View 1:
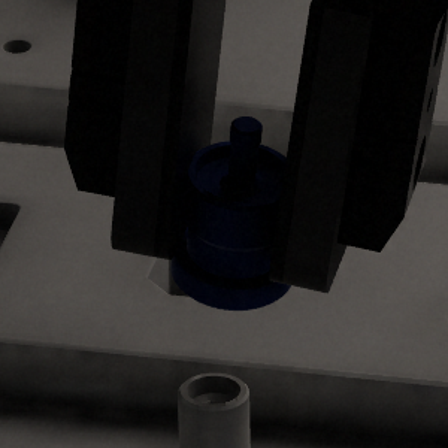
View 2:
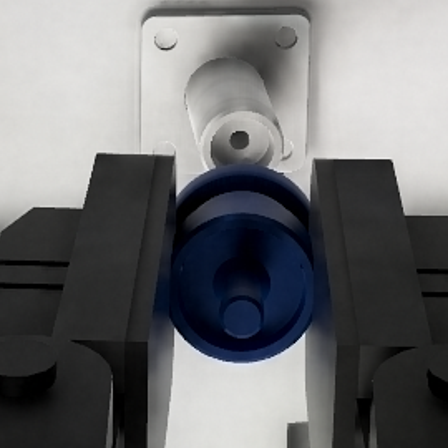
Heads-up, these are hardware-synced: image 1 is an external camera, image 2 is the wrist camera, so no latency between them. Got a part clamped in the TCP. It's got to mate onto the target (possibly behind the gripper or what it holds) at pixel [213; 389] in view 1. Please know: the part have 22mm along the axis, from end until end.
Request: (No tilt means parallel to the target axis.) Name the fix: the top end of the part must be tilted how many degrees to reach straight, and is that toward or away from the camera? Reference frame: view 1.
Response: 9 degrees away from the camera

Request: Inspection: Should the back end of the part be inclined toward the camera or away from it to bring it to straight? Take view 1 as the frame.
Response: The back end should be inclined 9° away from the camera.

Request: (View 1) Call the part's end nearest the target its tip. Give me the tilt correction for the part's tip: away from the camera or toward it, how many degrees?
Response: Toward the camera, 9°

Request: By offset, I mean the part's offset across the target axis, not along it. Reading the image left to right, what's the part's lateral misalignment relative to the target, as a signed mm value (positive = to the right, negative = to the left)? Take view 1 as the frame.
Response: +2.3 mm

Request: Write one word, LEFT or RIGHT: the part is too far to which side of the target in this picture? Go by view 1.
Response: RIGHT

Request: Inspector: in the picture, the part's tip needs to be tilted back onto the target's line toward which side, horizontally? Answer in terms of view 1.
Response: Right

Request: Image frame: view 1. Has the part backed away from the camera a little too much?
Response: Yes

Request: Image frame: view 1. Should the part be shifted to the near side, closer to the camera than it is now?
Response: Yes
